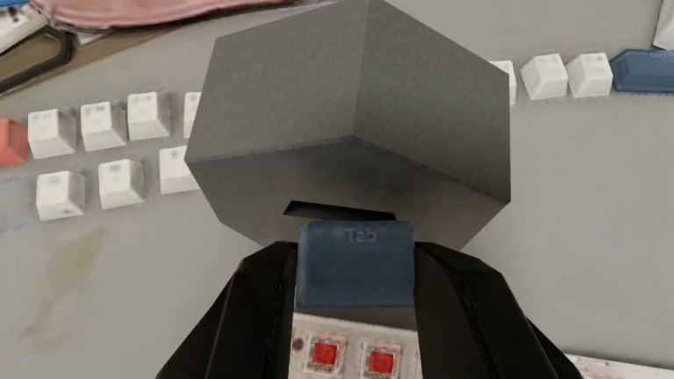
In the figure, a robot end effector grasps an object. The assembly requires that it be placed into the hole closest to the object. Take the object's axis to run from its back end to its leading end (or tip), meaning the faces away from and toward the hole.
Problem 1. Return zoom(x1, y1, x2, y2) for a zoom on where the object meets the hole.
zoom(200, 80, 490, 370)
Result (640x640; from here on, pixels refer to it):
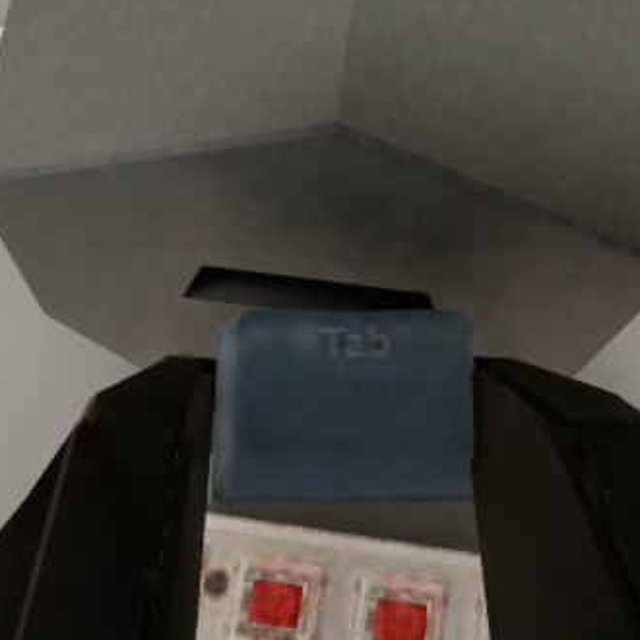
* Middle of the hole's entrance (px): (313, 297)
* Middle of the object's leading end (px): (350, 313)
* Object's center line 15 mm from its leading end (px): (354, 464)
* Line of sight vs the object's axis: 75.0 degrees
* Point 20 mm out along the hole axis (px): (290, 478)
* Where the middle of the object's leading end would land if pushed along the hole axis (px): (355, 273)
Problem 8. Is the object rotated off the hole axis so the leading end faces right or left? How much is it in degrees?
Left, 7.6 degrees
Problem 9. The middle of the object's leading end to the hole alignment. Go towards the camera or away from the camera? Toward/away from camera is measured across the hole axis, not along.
Away
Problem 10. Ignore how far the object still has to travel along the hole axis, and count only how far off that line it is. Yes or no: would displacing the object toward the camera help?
No
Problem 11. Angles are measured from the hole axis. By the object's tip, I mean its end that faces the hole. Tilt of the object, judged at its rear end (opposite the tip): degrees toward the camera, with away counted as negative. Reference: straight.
-3.5°
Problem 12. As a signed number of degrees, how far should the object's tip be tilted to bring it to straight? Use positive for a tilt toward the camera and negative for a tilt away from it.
-3.5°
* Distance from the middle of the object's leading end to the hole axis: 10 mm
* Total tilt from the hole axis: 8.4 degrees
